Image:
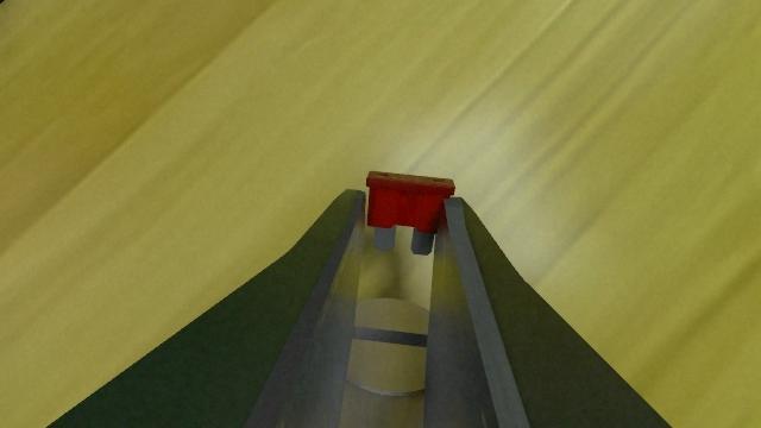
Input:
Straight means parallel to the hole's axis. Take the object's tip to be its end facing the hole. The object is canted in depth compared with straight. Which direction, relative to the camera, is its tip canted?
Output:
Away from the camera
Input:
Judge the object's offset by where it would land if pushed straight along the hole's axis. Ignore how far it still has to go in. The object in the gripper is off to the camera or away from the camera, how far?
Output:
Away from the camera, 6 mm.
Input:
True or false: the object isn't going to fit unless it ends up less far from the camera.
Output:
True
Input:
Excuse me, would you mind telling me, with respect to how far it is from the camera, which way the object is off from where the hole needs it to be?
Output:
Too far from the camera
